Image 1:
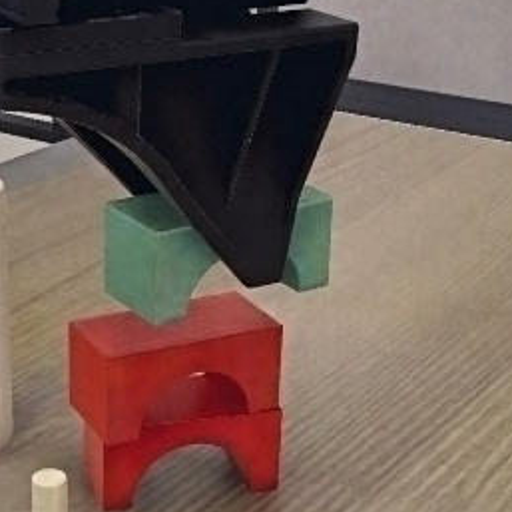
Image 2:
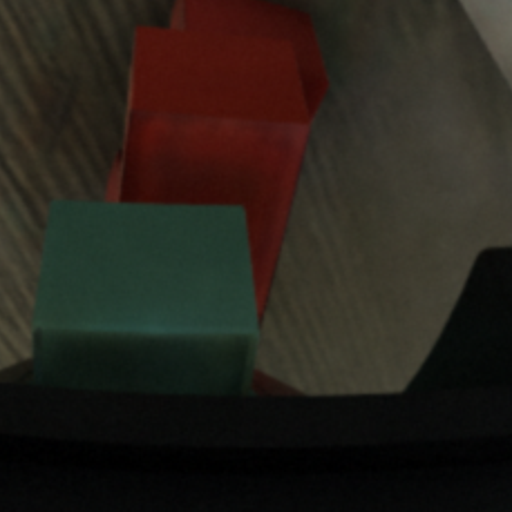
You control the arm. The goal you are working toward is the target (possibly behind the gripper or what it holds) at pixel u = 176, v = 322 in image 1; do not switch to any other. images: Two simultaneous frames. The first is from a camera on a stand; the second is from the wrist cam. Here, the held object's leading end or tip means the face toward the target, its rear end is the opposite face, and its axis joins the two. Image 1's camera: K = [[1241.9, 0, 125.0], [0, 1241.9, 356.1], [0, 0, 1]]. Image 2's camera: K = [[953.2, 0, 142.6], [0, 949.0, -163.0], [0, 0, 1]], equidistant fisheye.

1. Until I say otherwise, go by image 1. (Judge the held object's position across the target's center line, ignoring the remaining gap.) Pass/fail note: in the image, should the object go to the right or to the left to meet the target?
To the left
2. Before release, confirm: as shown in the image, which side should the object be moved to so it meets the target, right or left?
Left
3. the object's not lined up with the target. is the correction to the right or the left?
to the left
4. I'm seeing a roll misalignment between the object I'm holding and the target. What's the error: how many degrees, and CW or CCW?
4° CCW
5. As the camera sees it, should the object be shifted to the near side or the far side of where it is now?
the far side
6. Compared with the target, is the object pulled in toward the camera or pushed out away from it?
Pulled in
